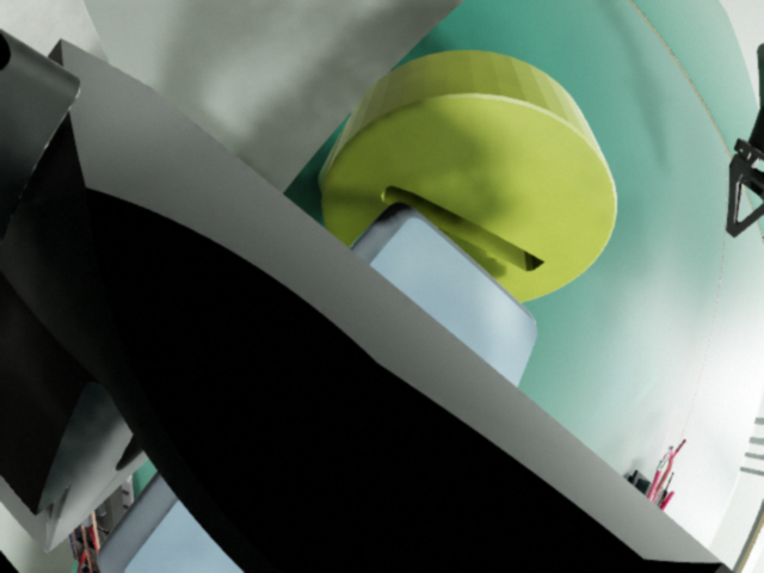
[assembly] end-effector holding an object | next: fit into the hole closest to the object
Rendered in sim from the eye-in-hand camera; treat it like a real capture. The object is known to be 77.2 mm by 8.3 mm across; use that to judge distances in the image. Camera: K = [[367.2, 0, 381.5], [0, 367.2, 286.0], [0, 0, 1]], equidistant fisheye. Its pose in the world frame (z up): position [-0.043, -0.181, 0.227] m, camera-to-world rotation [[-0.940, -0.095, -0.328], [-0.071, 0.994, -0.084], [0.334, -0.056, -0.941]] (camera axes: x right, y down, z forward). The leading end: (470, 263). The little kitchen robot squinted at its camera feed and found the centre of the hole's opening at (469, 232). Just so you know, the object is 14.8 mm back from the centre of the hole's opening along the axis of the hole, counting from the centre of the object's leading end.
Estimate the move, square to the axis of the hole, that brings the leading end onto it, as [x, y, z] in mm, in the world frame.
[1.1, -0.8, 1.1]

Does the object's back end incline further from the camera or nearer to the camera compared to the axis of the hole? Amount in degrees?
9.4° nearer

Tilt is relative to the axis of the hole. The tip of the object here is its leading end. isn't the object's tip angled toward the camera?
no

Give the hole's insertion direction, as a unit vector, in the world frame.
[-0.23, -0.88, -0.42]

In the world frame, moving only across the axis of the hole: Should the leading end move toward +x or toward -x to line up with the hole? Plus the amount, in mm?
1.1 mm +x

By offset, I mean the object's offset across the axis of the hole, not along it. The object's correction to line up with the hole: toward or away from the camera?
Toward

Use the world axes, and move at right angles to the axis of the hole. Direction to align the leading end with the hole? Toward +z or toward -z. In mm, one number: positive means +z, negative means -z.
1.1

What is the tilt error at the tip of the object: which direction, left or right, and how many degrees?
Right, 21.6°

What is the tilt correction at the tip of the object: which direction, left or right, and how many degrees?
Left, 21.6°
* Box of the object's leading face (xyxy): [400, 202, 534, 318]
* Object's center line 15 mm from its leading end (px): (455, 288)
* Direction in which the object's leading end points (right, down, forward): [0.52, -0.67, 0.53]
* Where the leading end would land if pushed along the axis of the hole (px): (470, 235)
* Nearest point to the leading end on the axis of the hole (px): (470, 260)
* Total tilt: 23.5°
